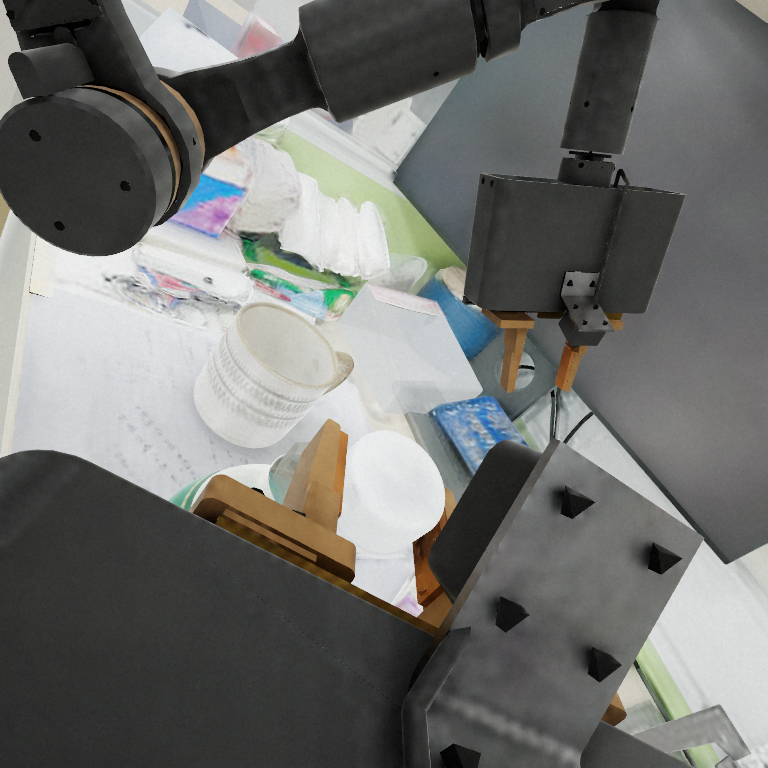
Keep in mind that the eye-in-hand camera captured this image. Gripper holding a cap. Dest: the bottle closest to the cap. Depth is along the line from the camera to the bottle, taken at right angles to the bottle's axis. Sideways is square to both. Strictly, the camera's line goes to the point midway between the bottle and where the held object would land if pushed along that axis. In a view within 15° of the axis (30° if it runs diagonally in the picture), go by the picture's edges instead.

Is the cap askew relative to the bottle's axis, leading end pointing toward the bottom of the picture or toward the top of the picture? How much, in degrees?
2° up
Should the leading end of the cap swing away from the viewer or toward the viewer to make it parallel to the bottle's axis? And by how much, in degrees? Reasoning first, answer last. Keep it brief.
If it were straight, the cap would be seen about 51° from end-on
It's seen about 40° from end-on
Its rear end leans 51 - 40 = 11° toward the viewer, so its leading end points away from the viewer
Answer: 11° toward
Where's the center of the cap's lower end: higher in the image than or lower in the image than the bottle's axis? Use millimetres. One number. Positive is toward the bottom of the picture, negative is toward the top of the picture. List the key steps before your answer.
Leading end at (369, 503), bottle at (323, 474)
Gap along the axis ≈ 8.6 mm
Pushed straight on, it lands at (351, 519)
Its miss has a component of 51.8 px toward the bottom of the picture
Scale that way ≈ 3.5 px/mm
Offset = 51.8 / 3.5 = 14.8 mm
Answer: 14.8
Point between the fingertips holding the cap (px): (379, 473)
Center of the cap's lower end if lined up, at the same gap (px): (339, 457)
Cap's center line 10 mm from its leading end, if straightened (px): (391, 483)
